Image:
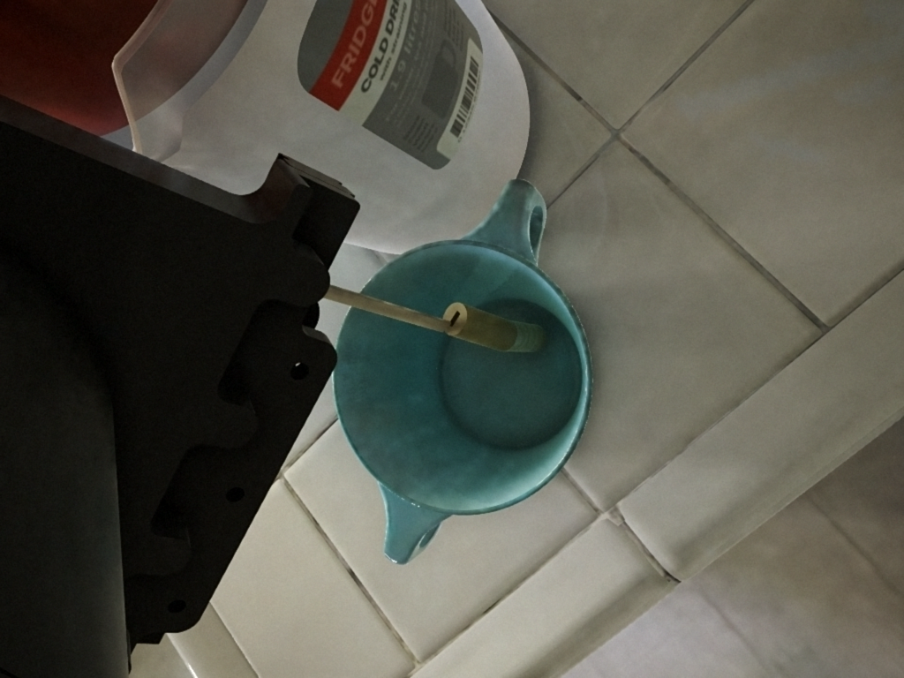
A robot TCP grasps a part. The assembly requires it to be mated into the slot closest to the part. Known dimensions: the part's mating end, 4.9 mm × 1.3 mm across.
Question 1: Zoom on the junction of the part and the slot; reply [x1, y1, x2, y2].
[390, 270, 490, 370]
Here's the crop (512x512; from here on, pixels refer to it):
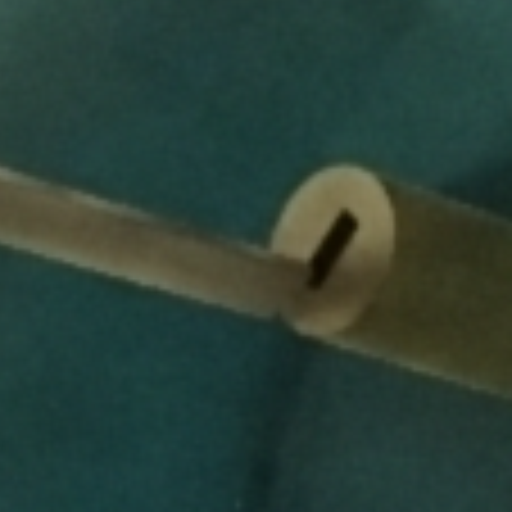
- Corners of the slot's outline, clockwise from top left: (344, 205), (361, 223), (316, 294), (299, 276)
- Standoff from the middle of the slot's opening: 0 mm
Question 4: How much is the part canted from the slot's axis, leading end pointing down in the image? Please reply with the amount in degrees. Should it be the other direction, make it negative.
-1
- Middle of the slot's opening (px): (330, 250)
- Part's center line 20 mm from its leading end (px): (74, 227)
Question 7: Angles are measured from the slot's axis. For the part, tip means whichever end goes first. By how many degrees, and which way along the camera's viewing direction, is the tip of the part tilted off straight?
2° away from the camera
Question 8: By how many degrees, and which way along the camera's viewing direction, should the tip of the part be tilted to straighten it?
2° toward the camera
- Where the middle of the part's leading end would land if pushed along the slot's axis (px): (288, 291)
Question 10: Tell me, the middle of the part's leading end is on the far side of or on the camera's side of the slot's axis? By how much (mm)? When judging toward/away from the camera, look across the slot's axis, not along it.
Far side, 3 mm
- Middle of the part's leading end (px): (287, 290)
